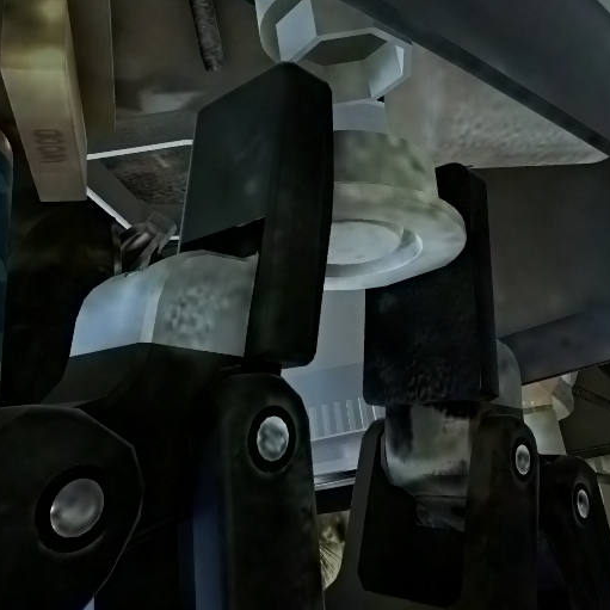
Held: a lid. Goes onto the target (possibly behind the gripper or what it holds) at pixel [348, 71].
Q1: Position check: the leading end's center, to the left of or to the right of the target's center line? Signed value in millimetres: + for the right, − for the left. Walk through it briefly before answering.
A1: Leading end at (343, 178), target at (348, 71)
Gap along the axis ≈ 19.8 mm
Pushed straight on, it lands at (324, 72)
Its miss has a component of 23.8 px to the left
Scale that way ≈ 5.96 px/mm
Offset = 23.8 / 5.96 = 4.0 mm
Answer: -4.0
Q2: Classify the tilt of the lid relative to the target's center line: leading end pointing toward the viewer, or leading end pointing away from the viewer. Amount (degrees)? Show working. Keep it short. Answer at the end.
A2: If it were straight, the lid would be seen about 65° from end-on
It's seen about 62° from end-on
Its back end leans 65 - 62 = 3° toward the viewer, so its leading end points away from the viewer
Answer: 3 degrees away
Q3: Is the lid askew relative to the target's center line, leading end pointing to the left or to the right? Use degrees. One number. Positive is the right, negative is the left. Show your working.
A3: Leading end at (343, 178)
10 mm back along its center line: (346, 237)
If it were straight, that would be at (354, 238)
The difference has a component of 7.8 px to the left
At about 6.73 px/mm, that's 7.8 / 6.73 = 1.2 mm
Its back end leans asin(1.2 / 10) = 7° that way, so its leading end points to the right
Answer: 7
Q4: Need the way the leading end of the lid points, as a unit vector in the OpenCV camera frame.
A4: [-0.05, -0.89, 0.46]
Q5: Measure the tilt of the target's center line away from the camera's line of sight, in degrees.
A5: 56
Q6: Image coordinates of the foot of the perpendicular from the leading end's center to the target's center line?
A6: (369, 176)
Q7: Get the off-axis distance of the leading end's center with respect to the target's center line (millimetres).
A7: 4.1
